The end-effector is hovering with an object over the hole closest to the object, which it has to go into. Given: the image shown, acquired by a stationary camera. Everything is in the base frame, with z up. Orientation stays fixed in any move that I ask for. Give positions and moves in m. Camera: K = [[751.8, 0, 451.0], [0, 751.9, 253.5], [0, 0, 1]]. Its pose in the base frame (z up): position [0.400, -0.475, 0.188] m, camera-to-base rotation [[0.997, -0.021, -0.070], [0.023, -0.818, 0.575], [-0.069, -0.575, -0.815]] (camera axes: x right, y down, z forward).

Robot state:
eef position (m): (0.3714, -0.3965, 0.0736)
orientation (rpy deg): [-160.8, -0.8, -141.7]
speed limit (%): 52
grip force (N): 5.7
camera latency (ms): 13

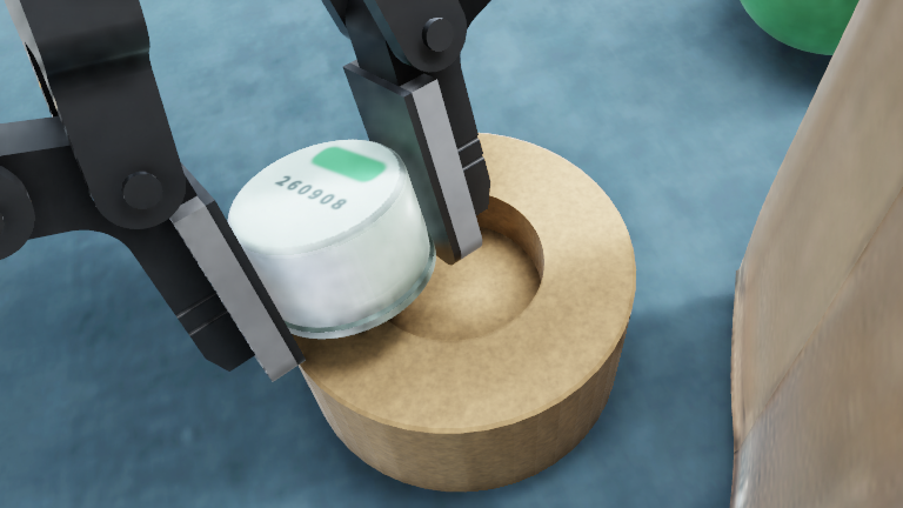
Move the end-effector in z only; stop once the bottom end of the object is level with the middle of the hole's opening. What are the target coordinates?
(0.3714, -0.3965, 0.0667)
